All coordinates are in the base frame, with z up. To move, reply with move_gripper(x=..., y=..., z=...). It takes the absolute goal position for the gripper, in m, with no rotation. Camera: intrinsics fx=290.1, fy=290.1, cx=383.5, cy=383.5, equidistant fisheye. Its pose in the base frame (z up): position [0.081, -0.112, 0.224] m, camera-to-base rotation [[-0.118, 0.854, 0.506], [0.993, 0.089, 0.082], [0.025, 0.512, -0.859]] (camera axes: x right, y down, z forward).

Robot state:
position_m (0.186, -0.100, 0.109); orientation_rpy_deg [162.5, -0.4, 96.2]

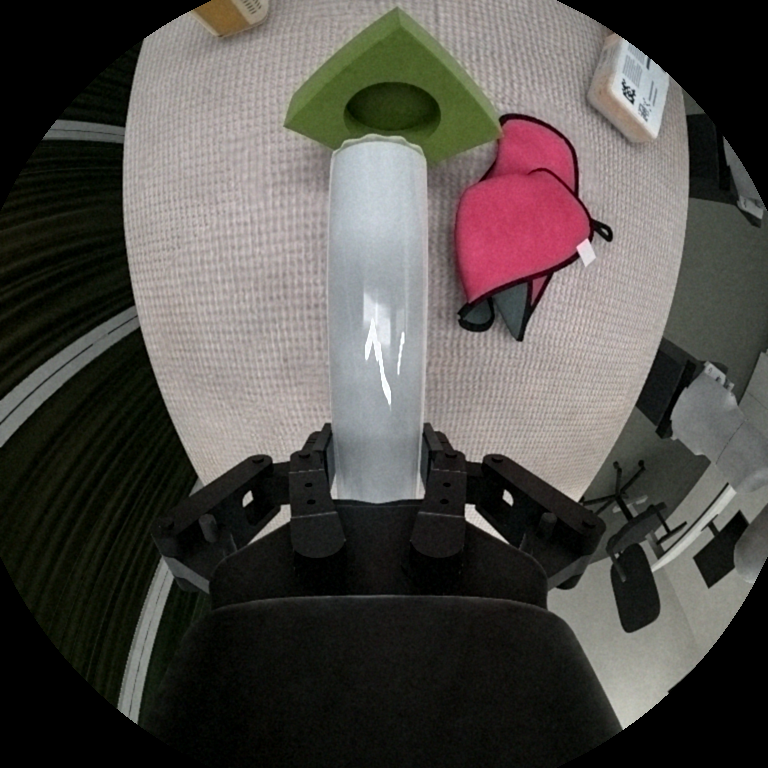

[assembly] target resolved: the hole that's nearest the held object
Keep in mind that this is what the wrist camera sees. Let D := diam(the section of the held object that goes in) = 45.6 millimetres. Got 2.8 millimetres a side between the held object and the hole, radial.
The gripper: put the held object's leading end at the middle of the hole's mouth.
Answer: move_gripper(x=0.158, y=-0.096, z=0.096)

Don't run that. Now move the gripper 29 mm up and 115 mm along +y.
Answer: move_gripper(x=0.186, y=0.015, z=0.138)
